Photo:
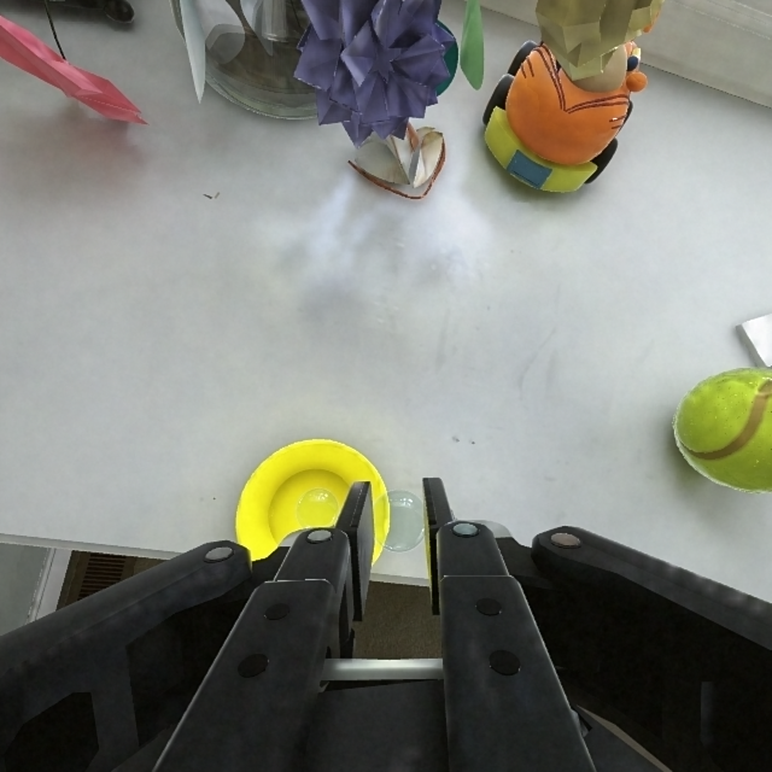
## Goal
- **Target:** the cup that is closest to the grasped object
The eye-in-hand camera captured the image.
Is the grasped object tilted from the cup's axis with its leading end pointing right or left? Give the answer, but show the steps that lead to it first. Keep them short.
Leading end at [399, 519]
10 mm back along its center line: [398, 525]
If it were straight, that would be at [406, 520]
The difference has a component of 8.3 px left
At about 3.23 px/mm, that's 8.3 / 3.23 = 2.6 mm
Its rear end leans asin(2.6 / 10) = 15° that way, so its leading end points right
Final answer: Right
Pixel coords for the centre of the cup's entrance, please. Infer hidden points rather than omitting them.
[315, 515]
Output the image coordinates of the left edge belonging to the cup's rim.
[241, 515]
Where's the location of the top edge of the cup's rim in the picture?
[319, 444]
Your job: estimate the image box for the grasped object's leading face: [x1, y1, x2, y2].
[369, 488, 428, 550]
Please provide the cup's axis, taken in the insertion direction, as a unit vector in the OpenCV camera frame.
[-0.20, 0.27, 0.94]
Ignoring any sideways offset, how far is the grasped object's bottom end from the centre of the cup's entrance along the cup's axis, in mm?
Hard to tell when looking along the axis: probably 20 to 37 mm. A look from the side would settle it.
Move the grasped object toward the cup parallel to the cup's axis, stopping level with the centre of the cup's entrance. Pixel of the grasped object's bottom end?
[381, 516]
